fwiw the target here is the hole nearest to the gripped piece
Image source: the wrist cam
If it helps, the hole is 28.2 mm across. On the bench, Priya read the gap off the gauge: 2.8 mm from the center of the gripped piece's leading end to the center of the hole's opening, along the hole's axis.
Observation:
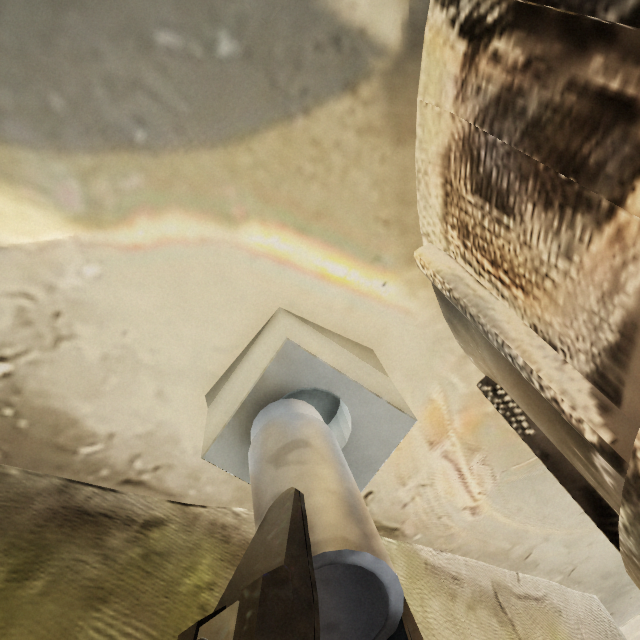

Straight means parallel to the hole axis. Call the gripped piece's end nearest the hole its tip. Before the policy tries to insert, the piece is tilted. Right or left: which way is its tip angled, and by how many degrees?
Left, 3 degrees
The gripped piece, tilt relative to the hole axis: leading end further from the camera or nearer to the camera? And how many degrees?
further, 2°
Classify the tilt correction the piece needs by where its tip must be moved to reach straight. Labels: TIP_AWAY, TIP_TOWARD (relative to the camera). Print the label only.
TIP_TOWARD
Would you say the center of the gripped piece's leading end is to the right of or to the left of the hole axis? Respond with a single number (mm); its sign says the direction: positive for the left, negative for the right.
+7.0
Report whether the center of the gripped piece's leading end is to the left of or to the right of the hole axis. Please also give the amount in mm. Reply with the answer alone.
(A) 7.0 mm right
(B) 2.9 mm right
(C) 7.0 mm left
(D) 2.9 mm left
C
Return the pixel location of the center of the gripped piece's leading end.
(287, 433)
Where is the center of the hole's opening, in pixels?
(308, 427)
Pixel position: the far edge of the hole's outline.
(316, 465)
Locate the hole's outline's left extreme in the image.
(265, 436)
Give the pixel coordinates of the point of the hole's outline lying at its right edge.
(351, 418)
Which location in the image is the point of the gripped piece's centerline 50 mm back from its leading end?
(312, 524)
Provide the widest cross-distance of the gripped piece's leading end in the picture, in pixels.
75 px
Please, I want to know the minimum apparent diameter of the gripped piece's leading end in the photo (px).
67 px
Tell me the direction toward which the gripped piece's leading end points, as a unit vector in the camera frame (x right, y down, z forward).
[-0.17, -0.24, 0.96]
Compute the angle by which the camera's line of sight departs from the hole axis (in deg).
28°
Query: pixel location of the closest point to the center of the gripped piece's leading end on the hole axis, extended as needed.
(309, 431)
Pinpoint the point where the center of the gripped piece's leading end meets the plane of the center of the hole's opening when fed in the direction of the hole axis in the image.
(287, 429)
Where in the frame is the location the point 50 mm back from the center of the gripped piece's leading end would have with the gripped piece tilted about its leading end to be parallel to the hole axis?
(303, 532)
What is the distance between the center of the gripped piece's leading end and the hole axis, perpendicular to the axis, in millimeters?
7.1 mm
